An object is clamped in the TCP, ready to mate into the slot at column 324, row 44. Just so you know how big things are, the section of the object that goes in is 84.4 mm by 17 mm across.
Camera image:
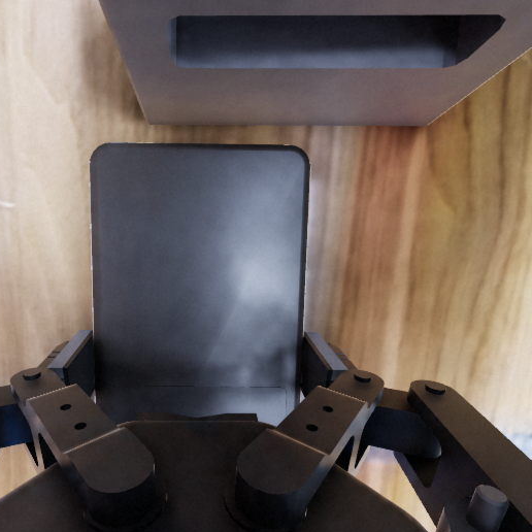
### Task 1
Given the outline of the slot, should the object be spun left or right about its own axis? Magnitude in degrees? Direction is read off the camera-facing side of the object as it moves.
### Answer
2° left

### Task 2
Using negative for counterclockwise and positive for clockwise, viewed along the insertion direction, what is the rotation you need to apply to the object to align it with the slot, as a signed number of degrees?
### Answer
-2°

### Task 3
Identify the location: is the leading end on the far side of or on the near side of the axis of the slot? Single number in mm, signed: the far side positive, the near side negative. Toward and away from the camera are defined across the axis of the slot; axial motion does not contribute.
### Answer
30

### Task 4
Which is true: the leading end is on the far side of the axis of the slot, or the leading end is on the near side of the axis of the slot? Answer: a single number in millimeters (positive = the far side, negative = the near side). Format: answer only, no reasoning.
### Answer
30

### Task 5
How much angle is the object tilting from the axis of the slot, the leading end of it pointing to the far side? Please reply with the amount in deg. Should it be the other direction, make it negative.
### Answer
1

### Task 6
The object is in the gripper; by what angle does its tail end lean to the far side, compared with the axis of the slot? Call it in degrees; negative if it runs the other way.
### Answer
-1

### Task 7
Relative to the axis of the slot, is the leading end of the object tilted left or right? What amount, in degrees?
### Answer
0°

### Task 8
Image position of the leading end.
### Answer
(200,148)

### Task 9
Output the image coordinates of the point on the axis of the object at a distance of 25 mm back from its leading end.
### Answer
(199,214)

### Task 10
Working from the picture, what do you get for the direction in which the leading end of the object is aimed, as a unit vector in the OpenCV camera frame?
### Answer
[0.01, -0.99, -0.11]

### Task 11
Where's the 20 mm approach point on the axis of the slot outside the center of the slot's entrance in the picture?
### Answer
(319,119)

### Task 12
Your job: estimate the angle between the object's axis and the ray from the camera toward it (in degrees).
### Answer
69

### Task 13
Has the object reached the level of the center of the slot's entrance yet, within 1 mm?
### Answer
No

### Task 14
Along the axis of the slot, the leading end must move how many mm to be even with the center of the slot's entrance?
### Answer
16 mm

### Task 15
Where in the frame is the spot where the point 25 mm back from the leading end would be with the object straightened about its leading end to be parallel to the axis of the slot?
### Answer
(199,214)

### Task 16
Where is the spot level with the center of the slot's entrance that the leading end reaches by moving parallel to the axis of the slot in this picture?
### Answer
(201,105)

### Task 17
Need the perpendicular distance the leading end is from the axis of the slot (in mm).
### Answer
49

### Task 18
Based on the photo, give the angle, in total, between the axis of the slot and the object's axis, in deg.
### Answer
1
